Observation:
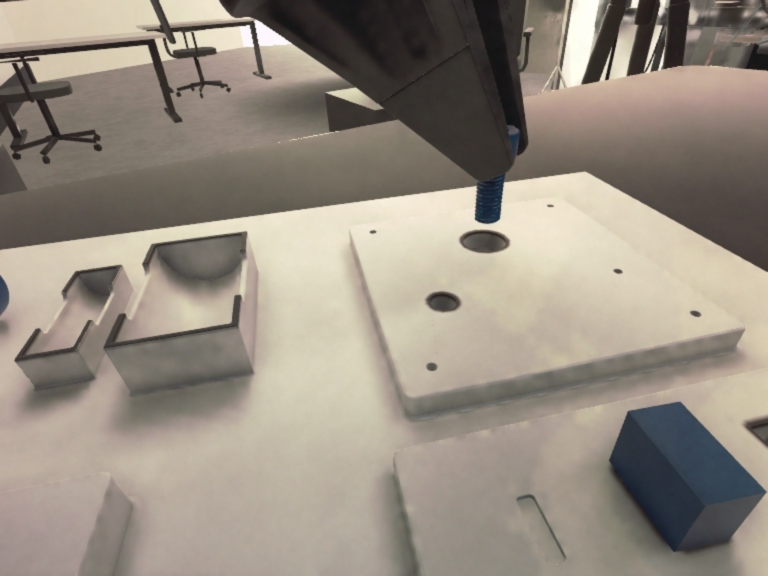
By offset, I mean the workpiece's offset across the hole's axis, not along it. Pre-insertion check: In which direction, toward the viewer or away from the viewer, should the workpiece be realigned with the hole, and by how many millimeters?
Toward the viewer, 5 mm

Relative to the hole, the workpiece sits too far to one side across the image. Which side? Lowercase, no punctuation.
right
